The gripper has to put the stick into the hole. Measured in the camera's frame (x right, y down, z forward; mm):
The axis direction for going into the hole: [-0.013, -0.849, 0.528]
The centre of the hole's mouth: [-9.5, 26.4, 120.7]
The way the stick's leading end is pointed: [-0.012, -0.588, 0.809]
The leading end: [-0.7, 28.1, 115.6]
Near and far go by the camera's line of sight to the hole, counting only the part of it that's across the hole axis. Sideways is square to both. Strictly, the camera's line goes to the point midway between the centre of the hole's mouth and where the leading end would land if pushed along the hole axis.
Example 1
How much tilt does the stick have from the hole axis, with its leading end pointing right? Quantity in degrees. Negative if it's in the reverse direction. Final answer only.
1
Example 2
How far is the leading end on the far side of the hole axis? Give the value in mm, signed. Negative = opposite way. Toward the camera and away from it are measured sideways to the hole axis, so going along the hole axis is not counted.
-3.8
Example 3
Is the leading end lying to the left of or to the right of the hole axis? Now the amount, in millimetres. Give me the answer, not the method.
Right, 8.6 mm
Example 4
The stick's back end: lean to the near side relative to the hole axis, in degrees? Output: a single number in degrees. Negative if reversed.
22
